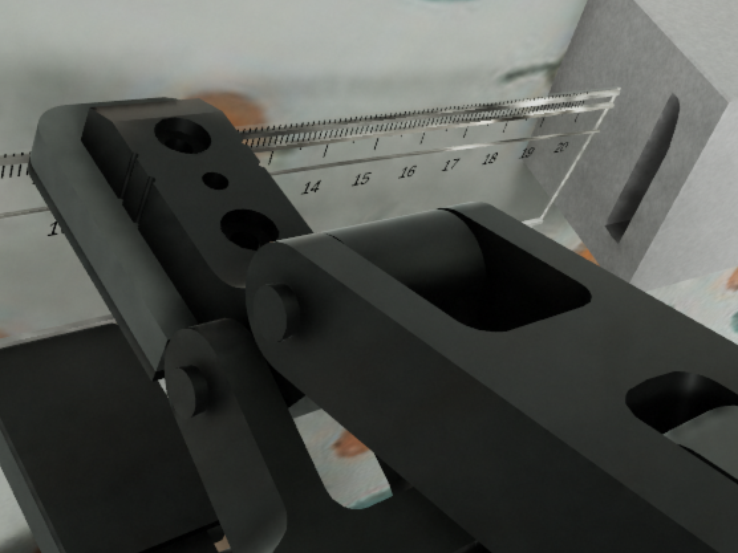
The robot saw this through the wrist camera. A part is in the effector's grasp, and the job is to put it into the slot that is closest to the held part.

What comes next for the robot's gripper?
Swing the part's back end 12 degrees farther from the camera, pivoting on its leading end. Move the part 5.4 mm down in the image and 5.1 mm farther from the camera. Then push it straight in.
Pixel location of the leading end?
(579, 158)
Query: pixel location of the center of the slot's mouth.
(644, 172)
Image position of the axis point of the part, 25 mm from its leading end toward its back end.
(494, 173)
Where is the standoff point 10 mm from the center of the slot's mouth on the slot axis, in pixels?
(609, 179)
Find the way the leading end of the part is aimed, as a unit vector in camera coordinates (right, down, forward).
[0.68, -0.11, 0.72]
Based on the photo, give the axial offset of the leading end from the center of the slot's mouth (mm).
20.7
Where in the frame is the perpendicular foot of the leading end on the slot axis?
(570, 186)
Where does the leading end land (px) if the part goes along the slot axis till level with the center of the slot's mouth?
(654, 145)
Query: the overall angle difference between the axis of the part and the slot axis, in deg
12
